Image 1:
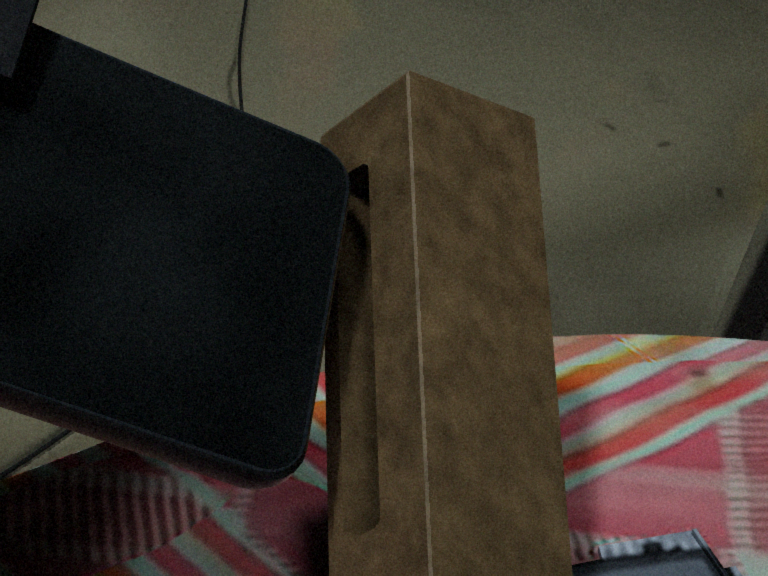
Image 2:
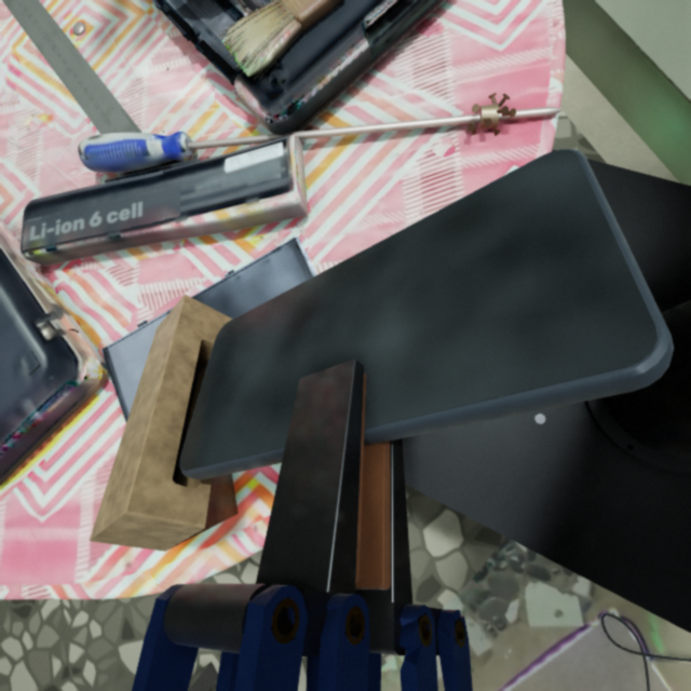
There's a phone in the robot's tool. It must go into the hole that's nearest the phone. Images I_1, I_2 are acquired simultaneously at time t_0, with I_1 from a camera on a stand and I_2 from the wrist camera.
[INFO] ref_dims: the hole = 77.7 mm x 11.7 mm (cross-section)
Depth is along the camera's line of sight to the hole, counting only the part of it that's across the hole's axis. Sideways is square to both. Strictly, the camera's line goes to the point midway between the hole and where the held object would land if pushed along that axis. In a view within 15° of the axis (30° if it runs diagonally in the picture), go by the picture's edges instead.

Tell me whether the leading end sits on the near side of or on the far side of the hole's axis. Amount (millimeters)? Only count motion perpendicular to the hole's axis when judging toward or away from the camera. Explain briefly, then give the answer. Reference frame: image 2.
Image 2: leading end at [205, 396], hole at [200, 404]
Image 1: leading end at [324, 322], hole at [356, 343]
Let g be the gap along the axis, d the offset away from image 2's camera, and s the offset downward in image 2
s ≈ -1.4 mm
In image 2 it looks 4.0 mm out along the axis: 0.64 g + 0.77 d = 4.0
In image 1 it looks -2.4 mm across the axis (down is positive): 1.0 d - 0.06 s = -2.4
Solving: g = 9.2 mm, d = -2.5 mm
Answer: near side, 2.5 mm
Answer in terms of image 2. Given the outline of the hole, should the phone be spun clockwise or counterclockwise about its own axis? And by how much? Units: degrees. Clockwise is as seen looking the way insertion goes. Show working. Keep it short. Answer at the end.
Across its leading end, its midline runs from [184, 470] to [222, 336]
Matched to the hole, that would run from [184, 470] to [222, 336]
So it's rolled about 0°
Answer: 0°
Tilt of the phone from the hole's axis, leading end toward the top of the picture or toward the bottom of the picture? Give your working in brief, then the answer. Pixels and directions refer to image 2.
Leading end at [205, 396]
50 mm back along its center line: [285, 365]
If it were straight, that would be at [272, 336]
The difference has a component of 30.2 px toward the bottom of the picture
At about 2.63 px/mm, that's 30.2 / 2.63 = 11.5 mm
Its back end leans asin(11.5 / 50) = 13° that way, so its leading end points toward the top of the picture
Answer: up
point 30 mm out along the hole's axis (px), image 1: [226, 310]
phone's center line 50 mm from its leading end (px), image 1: [81, 231]
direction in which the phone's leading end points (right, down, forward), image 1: [0.87, 0.34, 0.35]
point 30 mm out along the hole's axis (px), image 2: [236, 373]
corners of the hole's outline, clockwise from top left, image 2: [201, 338], [222, 347], [199, 489], [171, 483]
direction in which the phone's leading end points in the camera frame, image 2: [-0.79, 0.30, 0.53]
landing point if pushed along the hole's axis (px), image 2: [195, 405]
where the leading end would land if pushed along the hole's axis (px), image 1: [363, 332]
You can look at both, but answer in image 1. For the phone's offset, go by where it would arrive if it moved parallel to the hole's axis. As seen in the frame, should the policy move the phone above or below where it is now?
Below
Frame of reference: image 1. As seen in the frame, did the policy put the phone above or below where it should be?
Above
